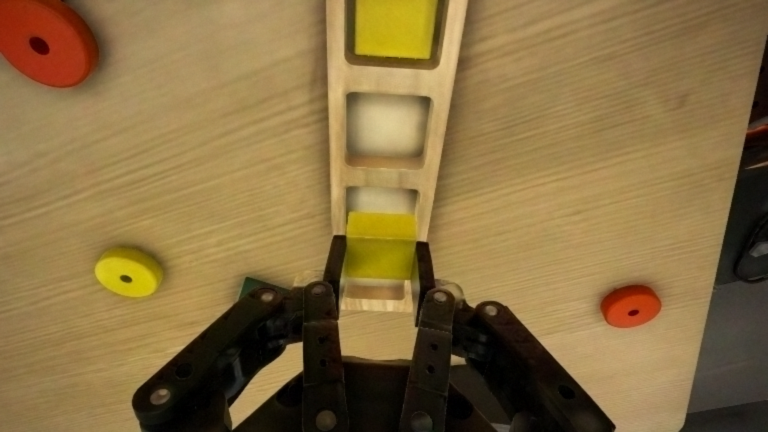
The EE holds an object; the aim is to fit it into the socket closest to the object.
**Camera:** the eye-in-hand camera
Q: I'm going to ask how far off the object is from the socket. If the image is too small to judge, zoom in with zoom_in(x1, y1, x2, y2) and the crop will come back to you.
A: zoom_in(310, 130, 480, 300)
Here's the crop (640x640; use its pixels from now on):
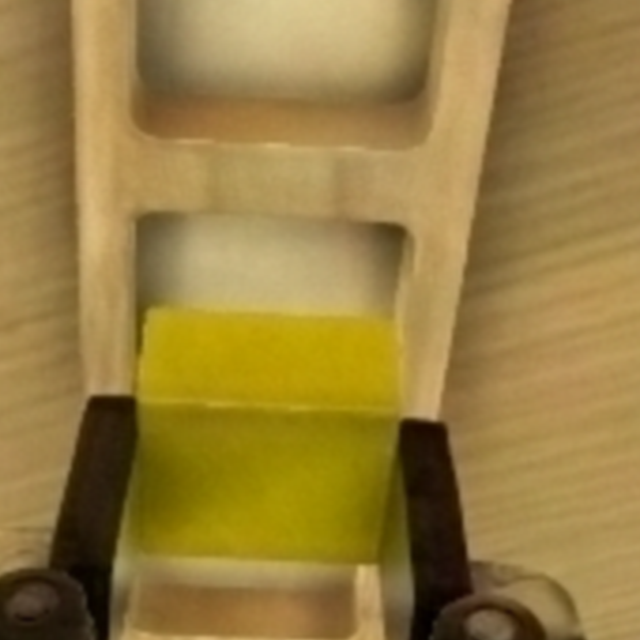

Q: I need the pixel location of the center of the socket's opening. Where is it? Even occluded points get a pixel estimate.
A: (266, 327)

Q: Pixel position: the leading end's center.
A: (267, 392)

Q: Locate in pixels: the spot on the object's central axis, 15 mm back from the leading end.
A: (264, 480)

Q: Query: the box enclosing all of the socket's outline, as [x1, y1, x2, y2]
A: [128, 210, 419, 431]

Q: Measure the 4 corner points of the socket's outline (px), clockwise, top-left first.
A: (129, 210), (419, 224), (388, 431), (128, 420)

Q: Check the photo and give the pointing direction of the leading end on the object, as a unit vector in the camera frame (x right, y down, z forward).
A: [0.02, -0.71, 0.70]

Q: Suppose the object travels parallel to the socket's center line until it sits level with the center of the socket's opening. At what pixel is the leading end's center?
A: (267, 299)

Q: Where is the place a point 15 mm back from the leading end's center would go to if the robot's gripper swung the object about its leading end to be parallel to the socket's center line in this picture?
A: (267, 473)

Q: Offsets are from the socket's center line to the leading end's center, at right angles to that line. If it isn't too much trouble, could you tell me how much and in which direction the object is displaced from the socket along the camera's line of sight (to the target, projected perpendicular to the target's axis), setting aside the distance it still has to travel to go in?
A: 5.2 mm toward the camera

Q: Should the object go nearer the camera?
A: No

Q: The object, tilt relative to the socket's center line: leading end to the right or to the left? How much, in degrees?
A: Right, 2 degrees

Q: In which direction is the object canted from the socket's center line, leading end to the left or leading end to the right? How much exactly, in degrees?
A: Right, 2 degrees

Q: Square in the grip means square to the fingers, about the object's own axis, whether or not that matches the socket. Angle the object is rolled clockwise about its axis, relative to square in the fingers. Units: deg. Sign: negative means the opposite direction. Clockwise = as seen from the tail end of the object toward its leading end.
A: -1

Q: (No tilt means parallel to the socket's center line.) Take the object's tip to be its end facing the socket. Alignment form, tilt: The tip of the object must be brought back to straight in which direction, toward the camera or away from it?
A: The tip must be brought back 5° away from the camera.

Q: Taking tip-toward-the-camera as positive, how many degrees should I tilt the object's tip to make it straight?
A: -5 degrees

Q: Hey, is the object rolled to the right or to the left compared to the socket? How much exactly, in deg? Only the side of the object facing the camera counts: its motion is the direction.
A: Left, 1 degree
